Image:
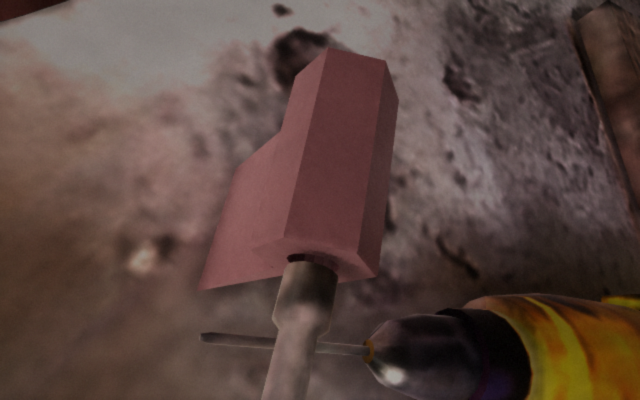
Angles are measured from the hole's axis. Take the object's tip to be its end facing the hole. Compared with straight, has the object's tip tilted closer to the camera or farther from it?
Farther from the camera.

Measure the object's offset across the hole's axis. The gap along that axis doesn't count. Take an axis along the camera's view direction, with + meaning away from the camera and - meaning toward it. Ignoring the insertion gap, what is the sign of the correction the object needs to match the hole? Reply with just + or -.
+

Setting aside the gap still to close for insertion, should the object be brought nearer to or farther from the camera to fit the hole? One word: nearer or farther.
farther

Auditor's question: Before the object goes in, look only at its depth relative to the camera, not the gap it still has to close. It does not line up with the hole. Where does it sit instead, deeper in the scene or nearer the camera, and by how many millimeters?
Nearer the camera, 4.6 mm
